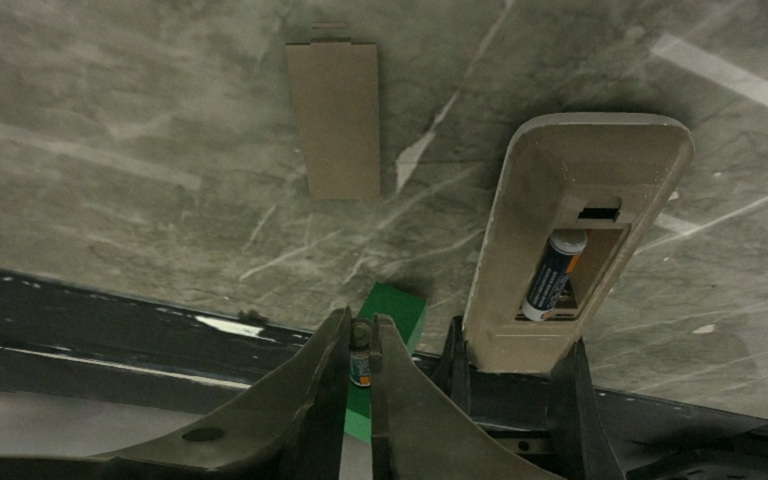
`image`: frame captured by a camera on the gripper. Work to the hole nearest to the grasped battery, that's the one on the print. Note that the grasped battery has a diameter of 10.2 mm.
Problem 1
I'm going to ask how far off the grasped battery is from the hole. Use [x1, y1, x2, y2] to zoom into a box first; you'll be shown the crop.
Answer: [300, 300, 410, 410]
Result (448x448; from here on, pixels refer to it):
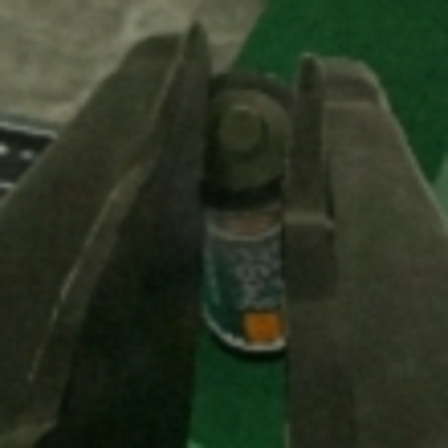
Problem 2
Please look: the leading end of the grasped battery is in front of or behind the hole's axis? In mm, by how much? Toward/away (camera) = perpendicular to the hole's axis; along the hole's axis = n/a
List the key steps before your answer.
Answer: Leading end at x=261, y=292, hole at x=261, y=304
Gap along the axis ≈ 3.2 mm
Pushed straight in, it lands at x=261, y=308
Its miss has a component of 4.4 px toward the viewer
Scale that way ≈ 10.66 px/mm
Offset = 4.4 / 10.66 = 0.4 mm
Answer: in front, 0.4 mm
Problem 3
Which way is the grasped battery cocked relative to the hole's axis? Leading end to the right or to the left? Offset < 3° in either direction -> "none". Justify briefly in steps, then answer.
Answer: Leading end at x=261, y=292
30 mm back along its center line: x=247, y=190
If it were straight, that would be at x=256, y=121
The difference has a component of 10.4 px to the left
At about 13.35 px/mm, that's 10.4 / 13.35 = 0.8 mm
Its back end leans asin(0.8 / 30) = 2° that way, so its leading end points to the right
Answer: none
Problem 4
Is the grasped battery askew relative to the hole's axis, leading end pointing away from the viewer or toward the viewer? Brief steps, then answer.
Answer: Leading end at x=261, y=292
30 mm back along its center line: x=247, y=190
If it were straight, that would be at x=256, y=121
The difference has a component of 66.0 px toward the viewer
At about 11.94 px/mm, that's 66.0 / 11.94 = 5.5 mm
Its back end leans asin(5.5 / 30) = 11° that way, so its leading end points away from the viewer
Answer: away
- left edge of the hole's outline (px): x=199, y=306
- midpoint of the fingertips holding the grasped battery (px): x=241, y=13
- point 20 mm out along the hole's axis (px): x=258, y=197
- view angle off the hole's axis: 25°
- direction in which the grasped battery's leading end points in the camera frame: [0.00, 0.49, 0.87]
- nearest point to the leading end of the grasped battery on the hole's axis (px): x=260, y=288
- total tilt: 11°
